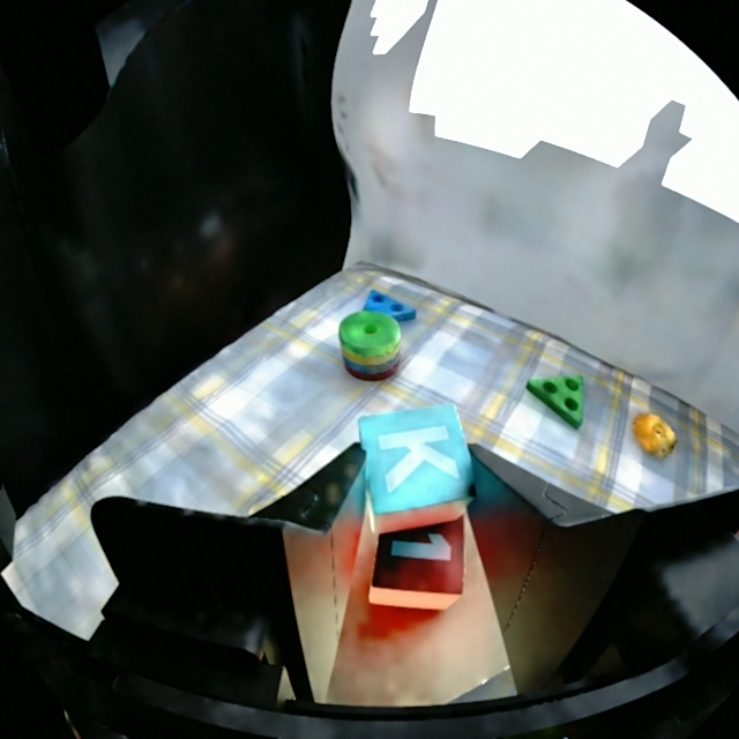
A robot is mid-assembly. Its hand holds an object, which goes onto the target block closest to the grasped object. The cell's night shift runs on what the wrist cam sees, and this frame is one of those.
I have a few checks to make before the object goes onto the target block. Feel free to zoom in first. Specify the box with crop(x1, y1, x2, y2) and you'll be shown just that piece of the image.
crop(280, 380, 550, 650)
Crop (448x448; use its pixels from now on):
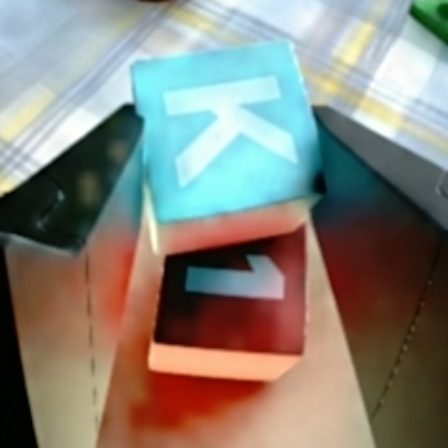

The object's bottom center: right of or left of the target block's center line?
left

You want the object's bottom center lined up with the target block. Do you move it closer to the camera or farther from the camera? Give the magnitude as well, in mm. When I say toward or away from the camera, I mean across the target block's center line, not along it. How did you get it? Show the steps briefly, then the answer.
Bottom at (212, 178), target block at (235, 281)
Gap along the axis ≈ 4.0 mm
Pushed straight on, it lands at (211, 187)
Its miss has a component of 85.0 px farther from the camera
Scale that way ≈ 4.39 px/mm
Offset = 85.0 / 4.39 = 19.4 mm
Answer: 19.4 mm closer

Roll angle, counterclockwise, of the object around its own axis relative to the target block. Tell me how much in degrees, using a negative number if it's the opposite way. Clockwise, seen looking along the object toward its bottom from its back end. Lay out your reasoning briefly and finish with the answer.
Across its bottom, its midline runs from (144, 188) to (279, 166)
Matched to the target block, that would run from (143, 170) to (281, 184)
So it's rolled about 16° counterclockwise
Answer: 16

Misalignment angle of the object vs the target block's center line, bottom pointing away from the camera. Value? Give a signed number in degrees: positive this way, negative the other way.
11

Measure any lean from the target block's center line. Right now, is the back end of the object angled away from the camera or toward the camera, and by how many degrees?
Toward the camera, 11 degrees

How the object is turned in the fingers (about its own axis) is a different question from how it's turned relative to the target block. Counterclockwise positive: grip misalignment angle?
+10°

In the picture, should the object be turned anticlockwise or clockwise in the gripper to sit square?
clockwise
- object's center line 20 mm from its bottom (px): (222, 146)
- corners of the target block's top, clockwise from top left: (168, 208), (309, 220), (307, 356), (150, 344)
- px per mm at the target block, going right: 5.0
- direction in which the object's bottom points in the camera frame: [0.00, 0.57, 0.82]
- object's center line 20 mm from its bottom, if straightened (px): (223, 127)
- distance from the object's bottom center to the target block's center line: 22.0 mm
